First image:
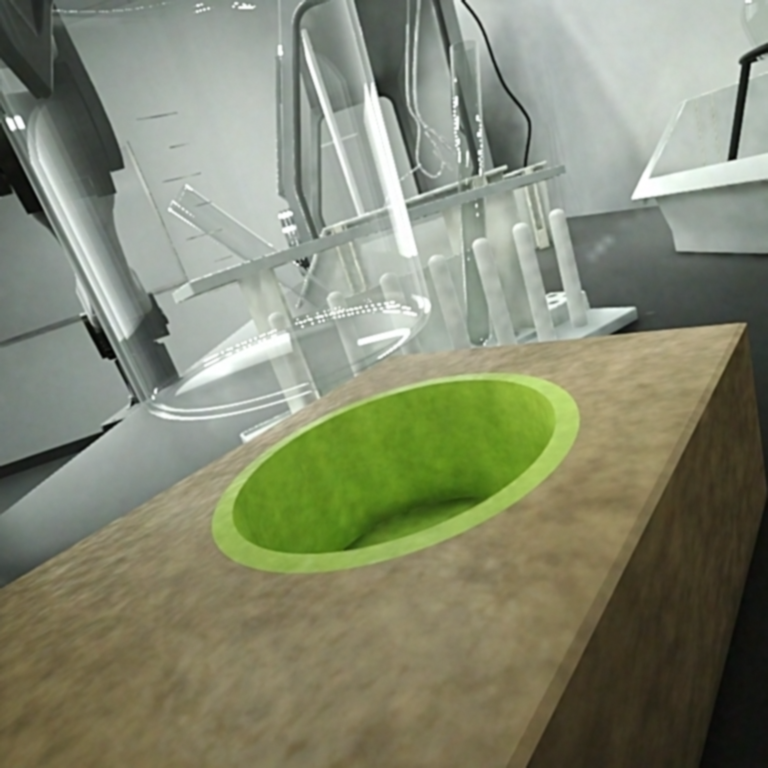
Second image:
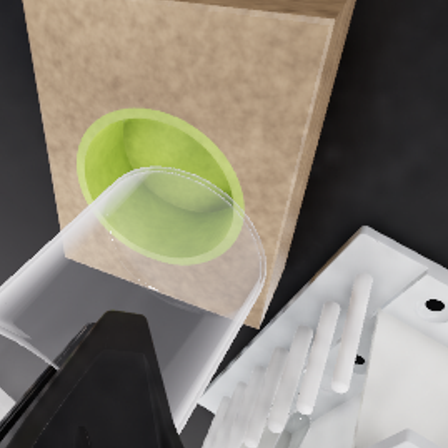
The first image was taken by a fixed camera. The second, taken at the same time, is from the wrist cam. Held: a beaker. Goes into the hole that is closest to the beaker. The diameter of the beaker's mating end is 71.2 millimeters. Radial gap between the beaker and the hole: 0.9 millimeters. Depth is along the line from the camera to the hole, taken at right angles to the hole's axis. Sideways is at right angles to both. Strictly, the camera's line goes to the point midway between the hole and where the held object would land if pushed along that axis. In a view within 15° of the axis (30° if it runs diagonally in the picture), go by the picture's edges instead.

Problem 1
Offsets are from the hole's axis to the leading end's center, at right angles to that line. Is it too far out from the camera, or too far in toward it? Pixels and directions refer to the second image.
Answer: Too far in toward the camera, 9.5 mm.
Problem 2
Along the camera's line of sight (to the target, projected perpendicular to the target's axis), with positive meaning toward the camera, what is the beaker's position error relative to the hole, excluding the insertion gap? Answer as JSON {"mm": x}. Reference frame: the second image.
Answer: {"mm": 9.5}
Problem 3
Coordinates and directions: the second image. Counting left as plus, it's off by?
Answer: -21.0 mm
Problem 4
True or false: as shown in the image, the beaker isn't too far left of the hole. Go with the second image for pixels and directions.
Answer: True
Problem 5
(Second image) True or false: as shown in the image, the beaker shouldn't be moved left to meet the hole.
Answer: False
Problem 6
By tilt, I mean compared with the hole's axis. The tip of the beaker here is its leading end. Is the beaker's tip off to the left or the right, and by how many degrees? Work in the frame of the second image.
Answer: The right, 4.1°
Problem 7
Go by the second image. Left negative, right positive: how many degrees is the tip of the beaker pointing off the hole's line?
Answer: 4.1°
